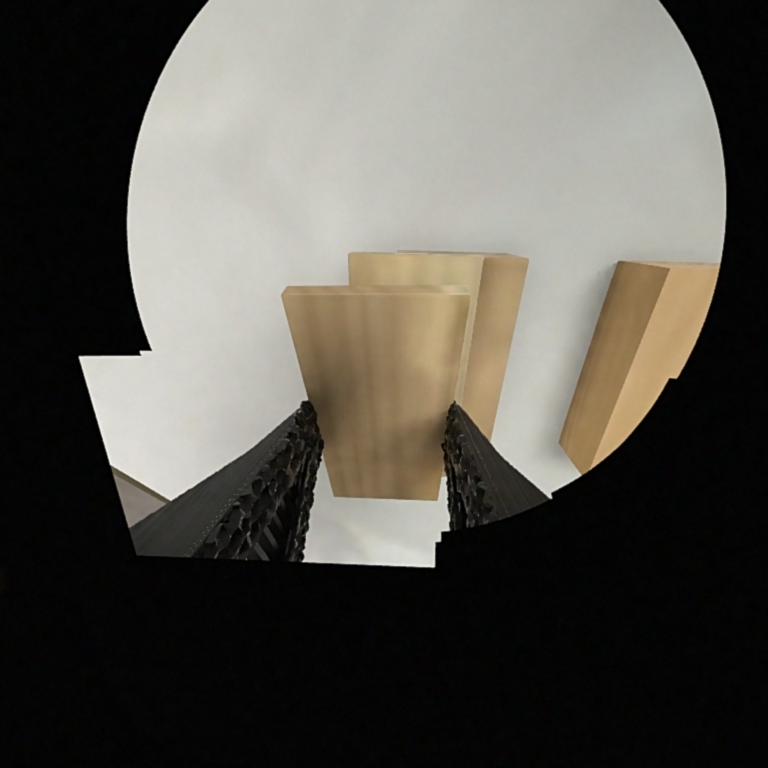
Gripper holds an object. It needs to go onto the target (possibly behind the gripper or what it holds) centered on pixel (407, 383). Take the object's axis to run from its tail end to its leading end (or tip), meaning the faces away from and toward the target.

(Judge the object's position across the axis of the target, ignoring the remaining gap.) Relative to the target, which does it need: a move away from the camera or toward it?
toward
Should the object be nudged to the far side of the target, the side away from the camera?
No
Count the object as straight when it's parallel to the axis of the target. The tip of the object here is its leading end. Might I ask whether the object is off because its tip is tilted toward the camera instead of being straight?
Yes
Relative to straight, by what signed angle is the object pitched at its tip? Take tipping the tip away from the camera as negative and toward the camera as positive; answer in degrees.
+15°
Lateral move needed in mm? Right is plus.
9.3 mm
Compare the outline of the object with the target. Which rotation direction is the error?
Counterclockwise
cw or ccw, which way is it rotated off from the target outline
ccw
